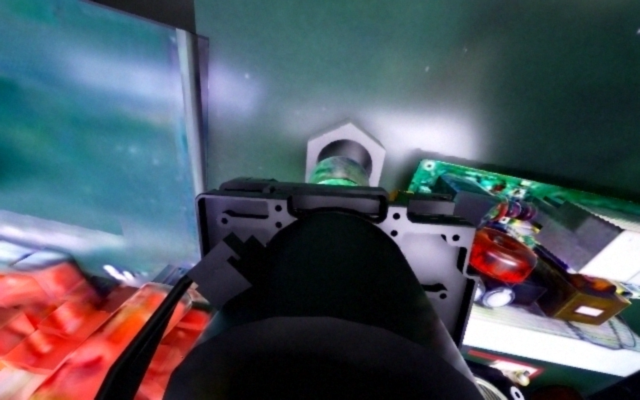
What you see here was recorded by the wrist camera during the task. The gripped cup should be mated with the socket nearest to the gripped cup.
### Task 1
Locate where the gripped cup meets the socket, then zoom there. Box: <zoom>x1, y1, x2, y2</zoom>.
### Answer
<zoom>260, 110, 380, 230</zoom>
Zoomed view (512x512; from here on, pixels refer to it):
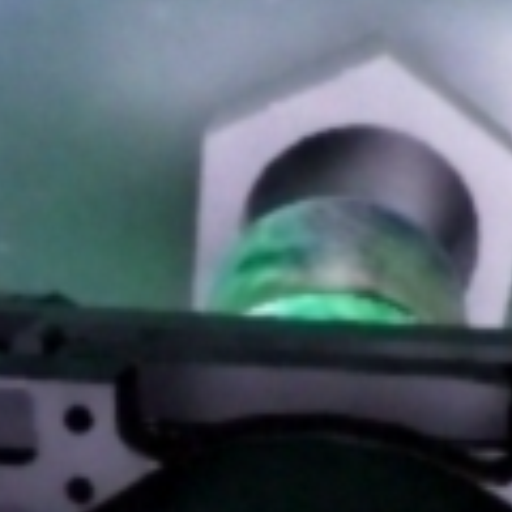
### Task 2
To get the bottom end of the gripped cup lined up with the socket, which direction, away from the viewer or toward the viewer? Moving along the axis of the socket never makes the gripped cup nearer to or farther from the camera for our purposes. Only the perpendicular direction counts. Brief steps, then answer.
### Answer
Leading end at (335, 319), socket at (356, 247)
Gap along the axis ≈ 25.2 mm
Pushed straight in, it lands at (336, 278)
Its miss has a component of 30.1 px away from the viewer
Scale that way ≈ 3.84 px/mm
Offset = 30.1 / 3.84 = 7.8 mm
=> toward
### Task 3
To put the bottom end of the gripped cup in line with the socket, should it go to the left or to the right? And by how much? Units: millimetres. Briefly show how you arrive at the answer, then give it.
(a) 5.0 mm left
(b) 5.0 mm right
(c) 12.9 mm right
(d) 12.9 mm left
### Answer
Leading end at (335, 319), socket at (356, 247)
Gap along the axis ≈ 25.2 mm
Pushed straight in, it lands at (336, 278)
Its miss has a component of 20.4 px to the left
Scale that way ≈ 4.08 px/mm
Offset = 20.4 / 4.08 = 5.0 mm
=> b
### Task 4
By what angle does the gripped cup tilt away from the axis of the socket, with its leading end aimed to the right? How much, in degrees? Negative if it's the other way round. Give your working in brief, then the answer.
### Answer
Leading end at (335, 319)
10 mm back along its center line: (333, 338)
If it were straight, that would be at (334, 338)
The difference has a component of 0.9 px to the left
At about 4.69 px/mm, that's 0.9 / 4.69 = 0.2 mm
Its rear end leans asin(0.2 / 10) = 1° that way, so its leading end points to the right
=> 1
